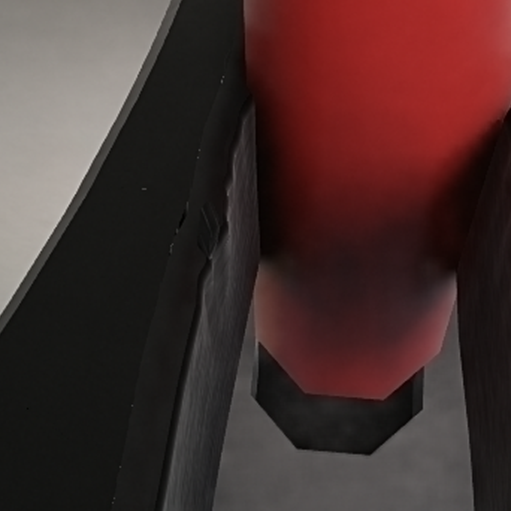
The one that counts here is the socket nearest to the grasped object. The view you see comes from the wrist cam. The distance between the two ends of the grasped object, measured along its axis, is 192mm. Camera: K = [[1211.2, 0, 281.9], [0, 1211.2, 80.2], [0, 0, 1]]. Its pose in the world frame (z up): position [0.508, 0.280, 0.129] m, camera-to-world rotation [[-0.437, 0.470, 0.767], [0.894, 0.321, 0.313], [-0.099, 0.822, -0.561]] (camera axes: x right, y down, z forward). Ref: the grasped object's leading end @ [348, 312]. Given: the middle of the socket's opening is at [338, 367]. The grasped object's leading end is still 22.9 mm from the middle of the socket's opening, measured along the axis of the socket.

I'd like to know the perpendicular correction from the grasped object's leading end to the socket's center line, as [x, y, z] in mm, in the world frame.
[0.1, -0.2, -3.1]
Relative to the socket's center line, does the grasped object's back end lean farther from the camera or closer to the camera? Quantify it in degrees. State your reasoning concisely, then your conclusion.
If it were straight, the grasped object would be seen about 24° from end-on
It's seen about 24° from end-on
Its back end leans 24 - 24 = 0°
=> 0 degrees
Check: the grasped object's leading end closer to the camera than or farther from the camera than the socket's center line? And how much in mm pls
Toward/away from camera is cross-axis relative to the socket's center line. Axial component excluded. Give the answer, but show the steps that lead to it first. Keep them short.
Leading end at [348, 312], socket at [338, 367]
Gap along the axis ≈ 22.9 mm
Pushed straight in, it lands at [338, 393]
Its miss has a component of 25.3 px closer to the camera
Scale that way ≈ 8.29 px/mm
Offset = 25.3 / 8.29 = 3.1 mm
=> closer, 3.1 mm
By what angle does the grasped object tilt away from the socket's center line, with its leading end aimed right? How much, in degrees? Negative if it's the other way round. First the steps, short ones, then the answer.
Leading end at [348, 312]
30 mm back along its center line: [367, 157]
If it were straight, that would be at [368, 160]
The difference has a component of 0.6 px left
At about 12.63 px/mm, that's 0.6 / 12.63 = 0.0 mm
Its back end leans asin(0.0 / 30) = 0° that way
=> 0
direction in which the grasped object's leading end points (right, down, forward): [0.00, 0.57, 0.82]
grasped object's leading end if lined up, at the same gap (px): [348, 284]
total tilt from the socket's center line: 0 degrees
